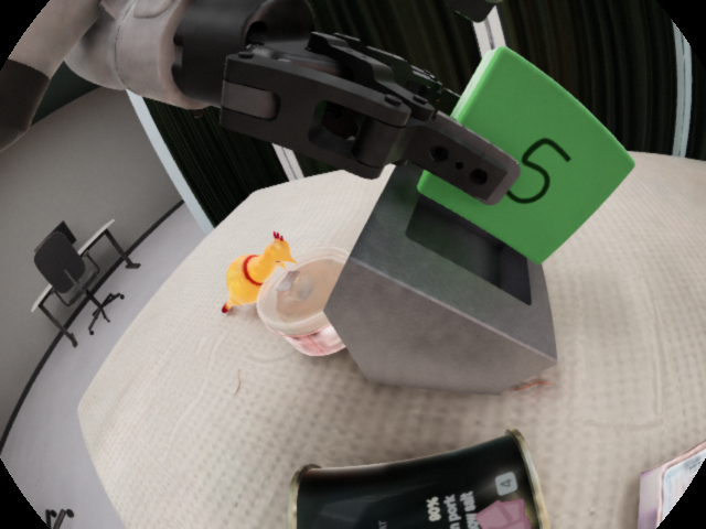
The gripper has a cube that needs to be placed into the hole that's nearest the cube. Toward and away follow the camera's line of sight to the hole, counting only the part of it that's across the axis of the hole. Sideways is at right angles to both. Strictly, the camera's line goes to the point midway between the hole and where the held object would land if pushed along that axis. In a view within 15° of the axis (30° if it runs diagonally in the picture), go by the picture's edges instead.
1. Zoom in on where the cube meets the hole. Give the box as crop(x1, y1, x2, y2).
crop(210, 0, 600, 390)
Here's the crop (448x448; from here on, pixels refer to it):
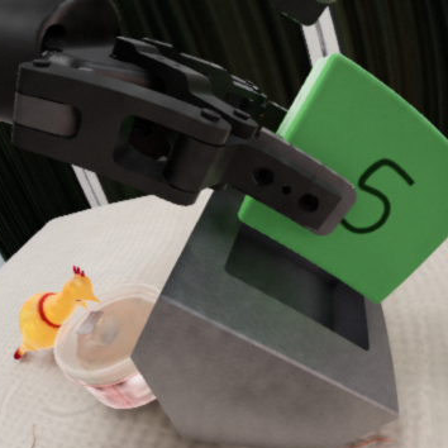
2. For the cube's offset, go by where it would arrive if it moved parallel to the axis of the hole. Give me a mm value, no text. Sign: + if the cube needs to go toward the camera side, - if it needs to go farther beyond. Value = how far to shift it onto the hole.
5.3
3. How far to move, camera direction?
5.3 mm toward the camera.
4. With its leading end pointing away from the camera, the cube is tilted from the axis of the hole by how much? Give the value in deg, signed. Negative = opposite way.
0
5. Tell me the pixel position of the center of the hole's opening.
(308, 263)
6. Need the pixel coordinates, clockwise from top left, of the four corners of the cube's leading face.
(252, 161), (359, 228), (383, 311), (236, 221)
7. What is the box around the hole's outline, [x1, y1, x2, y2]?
[224, 193, 374, 356]
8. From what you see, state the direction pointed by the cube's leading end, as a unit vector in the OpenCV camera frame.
[-0.32, 0.59, 0.74]
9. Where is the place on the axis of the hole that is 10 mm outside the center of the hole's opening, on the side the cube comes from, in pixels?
(320, 249)
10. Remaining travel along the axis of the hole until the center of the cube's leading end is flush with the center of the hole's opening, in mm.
15.7 mm
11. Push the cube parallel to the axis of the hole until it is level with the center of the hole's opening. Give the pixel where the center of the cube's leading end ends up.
(297, 247)
